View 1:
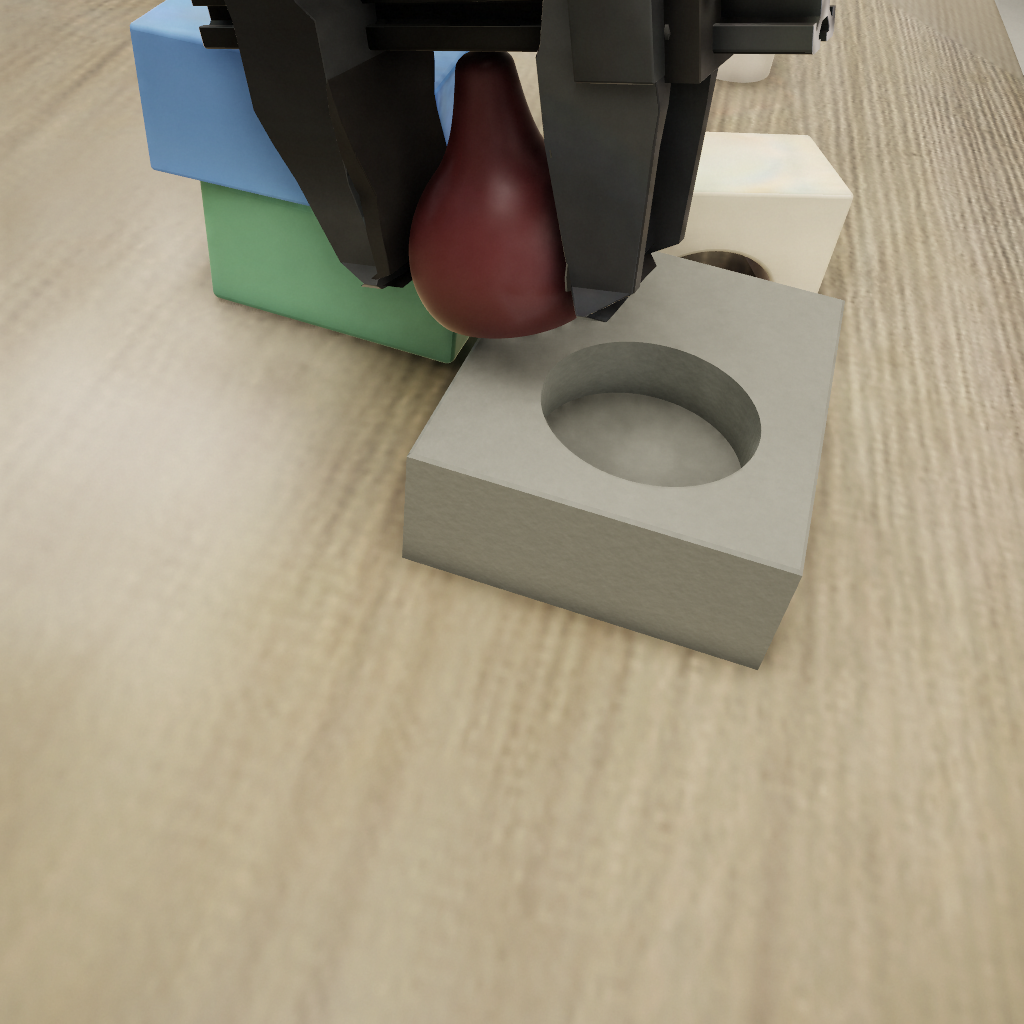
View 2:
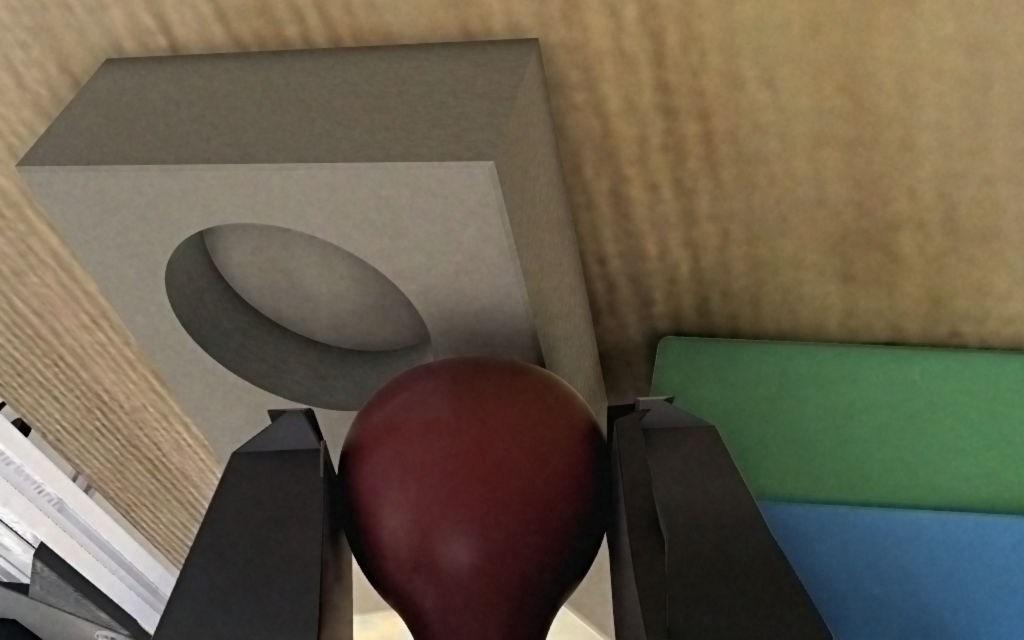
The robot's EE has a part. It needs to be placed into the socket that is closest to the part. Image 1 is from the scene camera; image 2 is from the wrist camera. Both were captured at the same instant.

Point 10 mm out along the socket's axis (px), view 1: (663, 362)
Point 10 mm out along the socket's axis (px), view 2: (271, 382)
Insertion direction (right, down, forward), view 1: [-0.11, 0.70, 0.71]
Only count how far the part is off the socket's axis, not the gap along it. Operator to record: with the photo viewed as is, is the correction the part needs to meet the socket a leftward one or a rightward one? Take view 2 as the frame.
Leftward
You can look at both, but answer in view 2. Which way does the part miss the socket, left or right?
right
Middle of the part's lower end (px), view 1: (513, 301)
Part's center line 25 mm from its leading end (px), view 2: (480, 612)
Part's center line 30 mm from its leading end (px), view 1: (491, 123)
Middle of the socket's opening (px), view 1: (651, 408)
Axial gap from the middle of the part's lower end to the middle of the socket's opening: 11 mm
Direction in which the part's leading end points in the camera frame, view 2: [-0.05, -0.78, 0.62]
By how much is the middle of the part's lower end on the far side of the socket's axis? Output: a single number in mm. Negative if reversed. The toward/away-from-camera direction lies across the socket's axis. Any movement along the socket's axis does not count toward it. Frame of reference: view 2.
-10
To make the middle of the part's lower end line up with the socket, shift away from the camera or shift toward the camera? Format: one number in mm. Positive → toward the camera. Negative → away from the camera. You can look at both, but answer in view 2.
-10
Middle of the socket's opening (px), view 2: (298, 326)
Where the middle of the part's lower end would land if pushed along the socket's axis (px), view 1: (506, 354)
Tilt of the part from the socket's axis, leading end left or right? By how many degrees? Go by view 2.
Left, 16°
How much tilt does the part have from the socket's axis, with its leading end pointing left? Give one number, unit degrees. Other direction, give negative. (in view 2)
16
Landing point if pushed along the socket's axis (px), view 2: (494, 353)
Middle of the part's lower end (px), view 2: (473, 421)
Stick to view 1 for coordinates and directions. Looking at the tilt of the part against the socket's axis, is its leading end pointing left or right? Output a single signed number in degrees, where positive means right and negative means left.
14
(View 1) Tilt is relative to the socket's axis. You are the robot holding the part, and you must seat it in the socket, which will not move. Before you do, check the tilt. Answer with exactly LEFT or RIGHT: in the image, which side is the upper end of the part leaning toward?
LEFT
